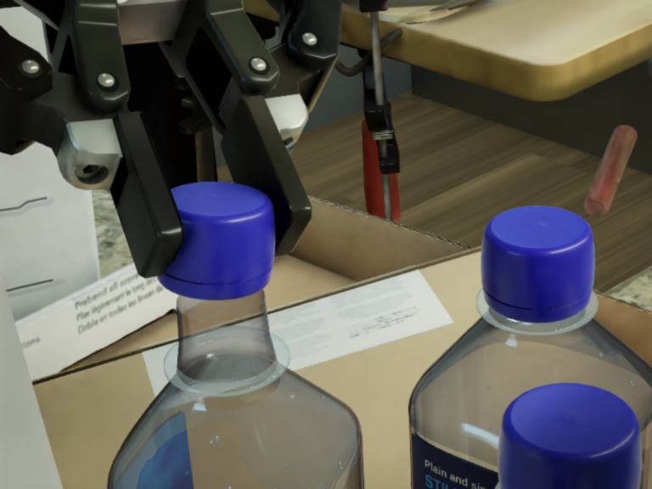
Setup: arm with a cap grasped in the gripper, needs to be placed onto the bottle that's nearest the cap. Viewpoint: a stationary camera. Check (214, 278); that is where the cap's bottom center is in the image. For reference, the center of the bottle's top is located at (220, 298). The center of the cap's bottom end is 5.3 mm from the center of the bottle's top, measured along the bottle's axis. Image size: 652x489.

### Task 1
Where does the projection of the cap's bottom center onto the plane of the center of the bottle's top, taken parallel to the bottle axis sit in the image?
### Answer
(216, 296)
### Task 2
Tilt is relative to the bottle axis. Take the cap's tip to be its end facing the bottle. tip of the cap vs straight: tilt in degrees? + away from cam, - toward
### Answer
-5°
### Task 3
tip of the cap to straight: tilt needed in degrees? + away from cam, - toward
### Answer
+5°
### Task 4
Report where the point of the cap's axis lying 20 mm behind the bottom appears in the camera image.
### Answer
(215, 204)
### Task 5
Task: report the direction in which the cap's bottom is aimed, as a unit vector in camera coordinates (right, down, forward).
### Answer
[-0.04, 0.93, 0.37]
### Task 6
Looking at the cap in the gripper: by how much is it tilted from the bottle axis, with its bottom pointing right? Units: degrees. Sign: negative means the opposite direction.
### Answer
-6
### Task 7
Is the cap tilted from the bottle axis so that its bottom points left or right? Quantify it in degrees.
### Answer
Left, 6°
